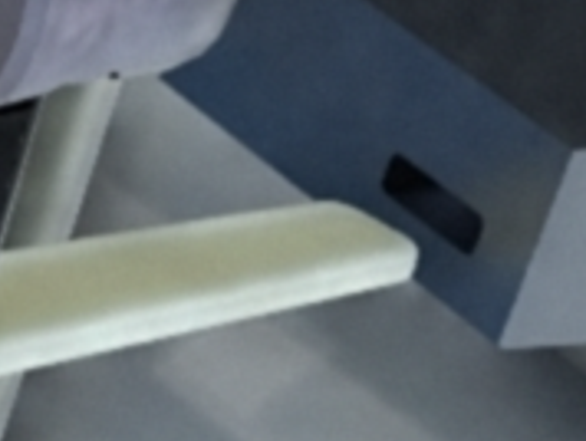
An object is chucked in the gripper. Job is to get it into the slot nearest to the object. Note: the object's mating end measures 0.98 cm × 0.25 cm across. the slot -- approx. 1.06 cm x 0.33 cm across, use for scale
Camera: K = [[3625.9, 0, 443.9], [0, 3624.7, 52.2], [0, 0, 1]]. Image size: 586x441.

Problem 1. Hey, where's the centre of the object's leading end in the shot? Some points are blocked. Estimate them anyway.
(380, 237)
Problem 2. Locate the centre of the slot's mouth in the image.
(431, 203)
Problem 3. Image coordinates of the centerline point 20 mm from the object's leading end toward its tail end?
(210, 269)
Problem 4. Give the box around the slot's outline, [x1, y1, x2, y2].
[382, 153, 482, 255]
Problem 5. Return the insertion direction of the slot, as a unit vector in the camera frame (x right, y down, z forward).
[0.70, 0.01, 0.71]
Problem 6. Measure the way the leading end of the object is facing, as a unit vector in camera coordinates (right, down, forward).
[0.55, -0.07, 0.83]
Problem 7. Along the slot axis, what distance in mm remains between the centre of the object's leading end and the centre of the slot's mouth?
4.1 mm
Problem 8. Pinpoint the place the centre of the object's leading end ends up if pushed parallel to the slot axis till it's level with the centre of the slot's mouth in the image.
(420, 235)
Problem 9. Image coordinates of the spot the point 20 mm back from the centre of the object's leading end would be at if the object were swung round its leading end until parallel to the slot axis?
(168, 243)
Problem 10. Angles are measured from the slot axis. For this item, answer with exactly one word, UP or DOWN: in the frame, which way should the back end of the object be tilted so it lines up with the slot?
UP
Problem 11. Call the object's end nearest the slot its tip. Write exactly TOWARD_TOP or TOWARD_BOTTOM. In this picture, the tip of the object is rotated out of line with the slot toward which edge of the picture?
TOWARD_TOP
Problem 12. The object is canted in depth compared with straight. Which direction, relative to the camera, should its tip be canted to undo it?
Toward the camera
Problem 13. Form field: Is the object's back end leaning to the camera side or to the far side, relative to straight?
The back end leans 10.8° to the camera side.
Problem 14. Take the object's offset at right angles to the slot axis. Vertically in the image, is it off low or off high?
Low
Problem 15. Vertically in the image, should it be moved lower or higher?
Higher
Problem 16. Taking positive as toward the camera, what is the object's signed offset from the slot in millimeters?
-1.2 mm
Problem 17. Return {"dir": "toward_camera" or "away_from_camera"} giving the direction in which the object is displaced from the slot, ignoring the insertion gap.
{"dir": "away_from_camera"}
